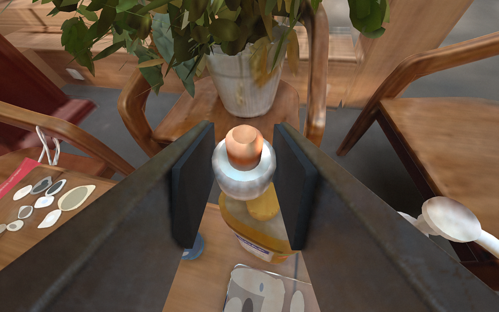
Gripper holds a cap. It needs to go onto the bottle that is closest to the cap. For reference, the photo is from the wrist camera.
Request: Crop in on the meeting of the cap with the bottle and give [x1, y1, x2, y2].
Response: [160, 90, 300, 230]
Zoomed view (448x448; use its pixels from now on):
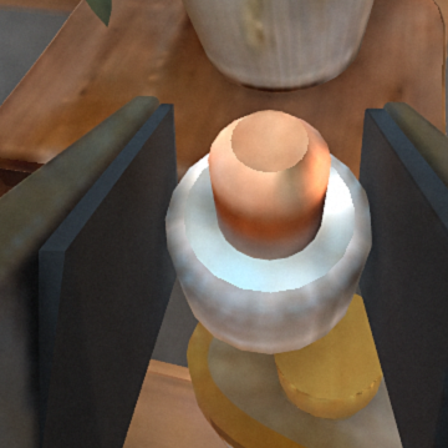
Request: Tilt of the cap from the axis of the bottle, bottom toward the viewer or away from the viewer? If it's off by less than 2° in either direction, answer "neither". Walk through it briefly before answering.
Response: Bottom at (269, 266)
30 mm back along its center line: (269, 169)
If it were straight, that would be at (249, 155)
The difference has a component of 14.6 px toward the viewer
At about 5.93 px/mm, that's 14.6 / 5.93 = 2.5 mm
Its tail end leans asin(2.5 / 30) = 5° that way, so its bottom points away from the viewer
Final answer: Away
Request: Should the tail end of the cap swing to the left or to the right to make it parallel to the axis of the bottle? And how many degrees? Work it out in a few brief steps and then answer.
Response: Bottom at (269, 266)
30 mm back along its center line: (269, 169)
If it were straight, that would be at (249, 155)
The difference has a component of 19.1 px to the right
At about 7.67 px/mm, that's 19.1 / 7.67 = 2.5 mm
Its tail end leans asin(2.5 / 30) = 5° that way, so its bottom points to the left
Final answer: Left, 5°
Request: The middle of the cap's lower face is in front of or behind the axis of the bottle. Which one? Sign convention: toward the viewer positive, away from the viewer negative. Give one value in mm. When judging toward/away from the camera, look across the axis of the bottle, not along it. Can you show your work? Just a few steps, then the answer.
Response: Bottom at (269, 266), bottle at (330, 340)
Gap along the axis ≈ 28.7 mm
Pushed straight on, it lands at (281, 329)
Its miss has a component of 14.6 px away from the viewer
Scale that way ≈ 4.39 px/mm
Offset = 14.6 / 4.39 = 3.3 mm
Final answer: -3.3
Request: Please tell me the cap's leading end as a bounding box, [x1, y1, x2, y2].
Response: [182, 191, 357, 353]
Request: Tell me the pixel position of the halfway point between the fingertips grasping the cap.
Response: (270, 186)
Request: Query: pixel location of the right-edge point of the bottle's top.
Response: (388, 335)
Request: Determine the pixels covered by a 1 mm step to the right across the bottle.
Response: 4.6
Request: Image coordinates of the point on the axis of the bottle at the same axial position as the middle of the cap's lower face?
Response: (330, 277)
